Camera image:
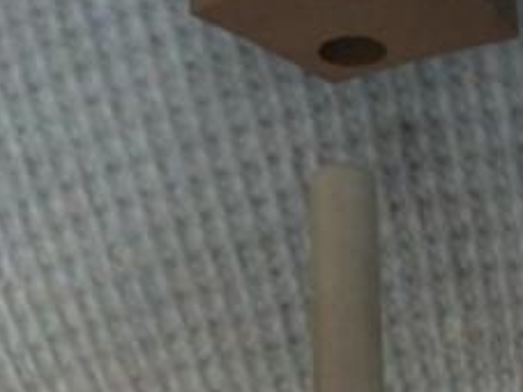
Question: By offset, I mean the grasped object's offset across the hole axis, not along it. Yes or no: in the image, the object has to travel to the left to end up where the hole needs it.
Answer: No

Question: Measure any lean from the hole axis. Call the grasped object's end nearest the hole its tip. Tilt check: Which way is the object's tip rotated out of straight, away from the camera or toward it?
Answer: The tip is rotated 9° away from the camera.
